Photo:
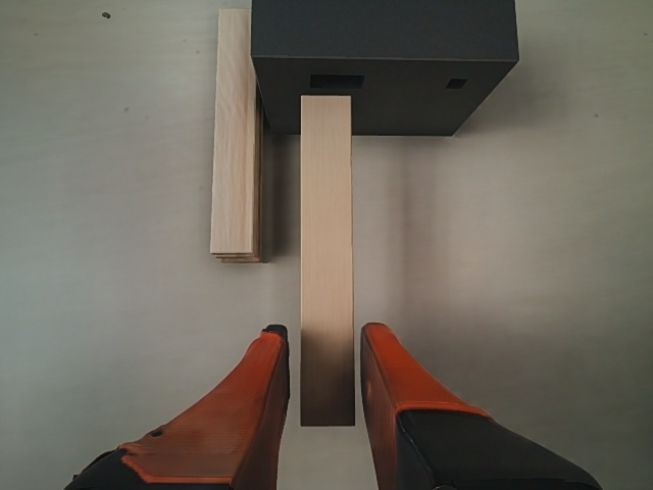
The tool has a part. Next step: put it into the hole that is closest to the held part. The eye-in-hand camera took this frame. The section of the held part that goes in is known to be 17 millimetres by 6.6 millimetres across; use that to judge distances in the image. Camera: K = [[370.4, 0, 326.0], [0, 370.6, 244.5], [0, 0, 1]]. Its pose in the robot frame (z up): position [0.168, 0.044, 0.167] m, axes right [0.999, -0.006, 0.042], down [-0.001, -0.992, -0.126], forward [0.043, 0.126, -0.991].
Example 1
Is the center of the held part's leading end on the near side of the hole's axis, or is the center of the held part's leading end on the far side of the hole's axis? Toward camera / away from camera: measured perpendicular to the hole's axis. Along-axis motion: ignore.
Near side
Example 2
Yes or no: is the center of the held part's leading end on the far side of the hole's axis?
No
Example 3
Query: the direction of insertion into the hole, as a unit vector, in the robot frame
[0.00, 1.00, 0.00]
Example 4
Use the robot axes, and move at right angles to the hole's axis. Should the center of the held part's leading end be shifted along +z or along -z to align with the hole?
-z
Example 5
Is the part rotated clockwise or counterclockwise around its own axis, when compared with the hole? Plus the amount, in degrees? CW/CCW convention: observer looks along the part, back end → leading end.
Counterclockwise, 1°
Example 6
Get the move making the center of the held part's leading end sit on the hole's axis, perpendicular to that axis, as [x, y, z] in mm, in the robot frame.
[3.9, 0.0, -1.5]
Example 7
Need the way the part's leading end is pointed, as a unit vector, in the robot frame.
[0.00, 1.00, 0.02]
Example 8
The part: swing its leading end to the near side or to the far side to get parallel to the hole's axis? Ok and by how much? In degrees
Far side, 1°
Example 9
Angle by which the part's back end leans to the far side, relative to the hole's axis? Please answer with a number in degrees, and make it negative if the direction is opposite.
1
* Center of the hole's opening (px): (336,82)
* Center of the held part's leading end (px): (325,99)
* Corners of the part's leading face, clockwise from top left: (300,94), (351,94), (349,103), (301,103)
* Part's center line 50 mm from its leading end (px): (326,243)
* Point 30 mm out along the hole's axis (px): (337,163)
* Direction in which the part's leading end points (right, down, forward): [0.00, -0.99, 0.11]
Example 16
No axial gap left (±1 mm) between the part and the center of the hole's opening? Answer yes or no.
No
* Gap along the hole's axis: 7.4 mm
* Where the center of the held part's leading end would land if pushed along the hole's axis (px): (325,79)
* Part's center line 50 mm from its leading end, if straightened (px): (326,242)
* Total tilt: 1°
